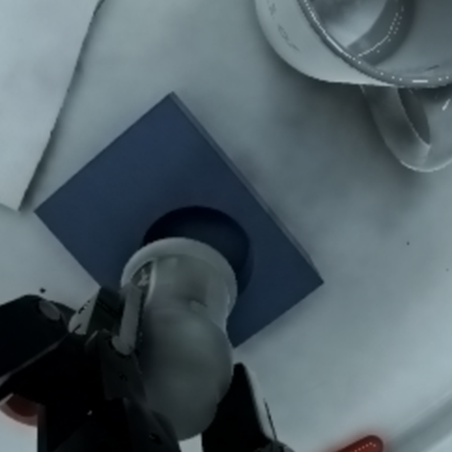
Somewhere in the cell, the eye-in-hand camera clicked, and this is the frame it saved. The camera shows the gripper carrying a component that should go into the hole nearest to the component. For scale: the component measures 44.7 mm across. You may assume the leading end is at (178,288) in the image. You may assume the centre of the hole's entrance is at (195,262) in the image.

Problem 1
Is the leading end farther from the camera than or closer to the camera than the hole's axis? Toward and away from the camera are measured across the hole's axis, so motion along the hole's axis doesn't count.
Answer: farther
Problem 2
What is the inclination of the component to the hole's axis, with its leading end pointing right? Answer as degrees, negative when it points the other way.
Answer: 0
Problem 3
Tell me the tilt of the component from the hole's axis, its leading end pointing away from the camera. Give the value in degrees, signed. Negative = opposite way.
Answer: -6
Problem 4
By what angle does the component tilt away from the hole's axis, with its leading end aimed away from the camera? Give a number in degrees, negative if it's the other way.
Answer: -6
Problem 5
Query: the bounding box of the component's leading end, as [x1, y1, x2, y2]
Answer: [121, 236, 236, 335]
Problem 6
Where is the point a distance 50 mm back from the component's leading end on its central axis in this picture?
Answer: (169,368)
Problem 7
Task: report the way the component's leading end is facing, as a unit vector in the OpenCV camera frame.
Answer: [0.04, -0.27, 0.96]
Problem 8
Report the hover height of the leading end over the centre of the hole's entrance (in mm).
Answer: 21.5 mm
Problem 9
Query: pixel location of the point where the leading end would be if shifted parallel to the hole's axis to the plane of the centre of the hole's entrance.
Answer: (181,268)
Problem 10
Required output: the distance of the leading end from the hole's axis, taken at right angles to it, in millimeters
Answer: 7.0 mm
